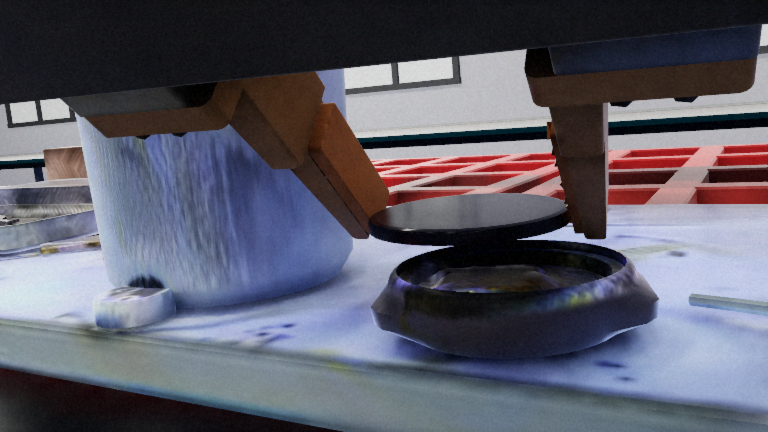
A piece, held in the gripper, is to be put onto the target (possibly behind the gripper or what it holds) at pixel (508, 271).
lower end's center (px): (468, 222)
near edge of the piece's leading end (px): (467, 245)
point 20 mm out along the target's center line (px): (502, 173)
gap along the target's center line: 0.81 cm
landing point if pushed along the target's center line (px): (470, 257)
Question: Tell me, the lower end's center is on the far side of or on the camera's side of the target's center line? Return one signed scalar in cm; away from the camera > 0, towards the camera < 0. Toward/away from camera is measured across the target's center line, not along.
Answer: +1.50
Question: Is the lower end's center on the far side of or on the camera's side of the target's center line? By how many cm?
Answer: far side, 1.50 cm
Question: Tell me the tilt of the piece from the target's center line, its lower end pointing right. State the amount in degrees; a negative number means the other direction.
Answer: 0
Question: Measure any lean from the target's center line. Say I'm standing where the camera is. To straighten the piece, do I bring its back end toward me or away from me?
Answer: Away
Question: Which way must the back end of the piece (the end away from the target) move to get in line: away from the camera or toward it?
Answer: Away from the camera
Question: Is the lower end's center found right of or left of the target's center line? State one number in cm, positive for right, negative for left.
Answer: -0.78
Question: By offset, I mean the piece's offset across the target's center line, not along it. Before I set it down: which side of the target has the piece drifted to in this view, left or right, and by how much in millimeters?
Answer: Left, 7.8 millimeters
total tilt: 2°
